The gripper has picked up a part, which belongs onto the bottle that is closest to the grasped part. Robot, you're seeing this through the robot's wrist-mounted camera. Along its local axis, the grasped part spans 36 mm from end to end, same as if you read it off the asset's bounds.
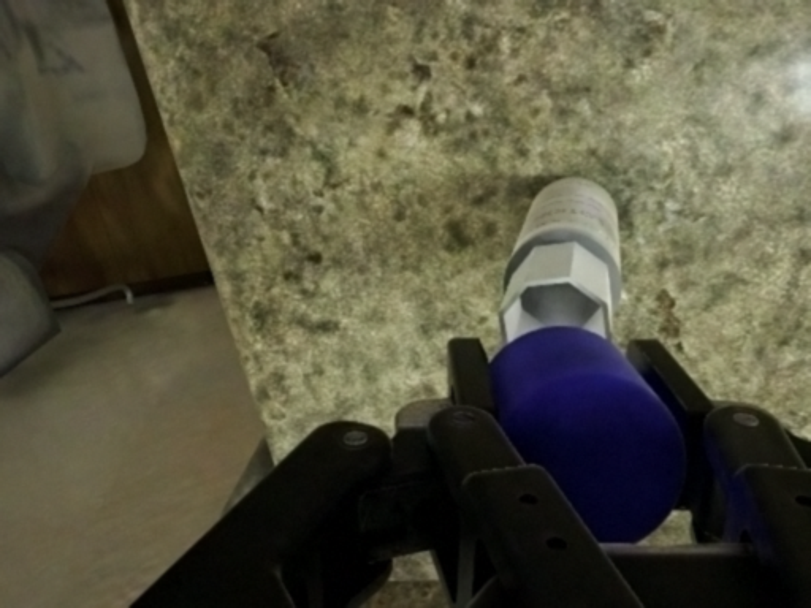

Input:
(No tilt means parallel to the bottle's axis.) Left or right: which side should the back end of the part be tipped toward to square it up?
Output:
Left
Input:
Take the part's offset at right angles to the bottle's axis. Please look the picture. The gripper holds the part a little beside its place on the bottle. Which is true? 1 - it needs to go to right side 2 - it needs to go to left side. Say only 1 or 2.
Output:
2
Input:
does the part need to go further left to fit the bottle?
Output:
yes
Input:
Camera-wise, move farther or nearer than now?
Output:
Nearer
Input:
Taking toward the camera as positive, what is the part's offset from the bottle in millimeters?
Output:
-4 mm
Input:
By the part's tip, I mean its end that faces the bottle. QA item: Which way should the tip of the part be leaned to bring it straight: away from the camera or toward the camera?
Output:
The tip should be leaned 7° toward the camera.
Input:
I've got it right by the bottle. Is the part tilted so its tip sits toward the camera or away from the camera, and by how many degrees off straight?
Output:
Tip away from the camera, 7°
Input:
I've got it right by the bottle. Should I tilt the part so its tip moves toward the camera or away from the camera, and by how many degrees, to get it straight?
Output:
Tip toward the camera, 7°
